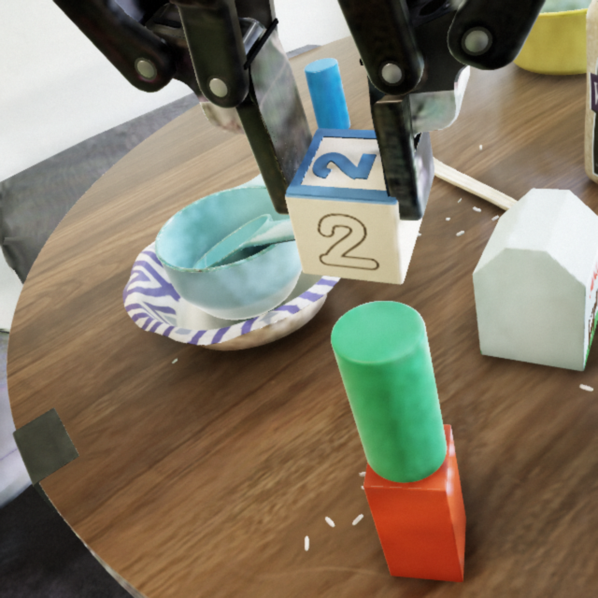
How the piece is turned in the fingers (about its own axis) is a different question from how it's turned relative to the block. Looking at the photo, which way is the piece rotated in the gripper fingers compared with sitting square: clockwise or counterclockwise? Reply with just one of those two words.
counterclockwise
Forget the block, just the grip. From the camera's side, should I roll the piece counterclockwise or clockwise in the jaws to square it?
clockwise
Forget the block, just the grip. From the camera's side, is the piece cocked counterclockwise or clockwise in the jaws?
counterclockwise
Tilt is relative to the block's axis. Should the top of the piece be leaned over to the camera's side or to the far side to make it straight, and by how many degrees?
To the far side, 9 degrees.
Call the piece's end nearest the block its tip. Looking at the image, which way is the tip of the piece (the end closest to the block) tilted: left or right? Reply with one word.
left
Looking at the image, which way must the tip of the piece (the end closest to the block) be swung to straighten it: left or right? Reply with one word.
right
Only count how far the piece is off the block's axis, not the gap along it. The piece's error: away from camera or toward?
Away from the camera.
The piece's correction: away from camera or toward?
Toward the camera.
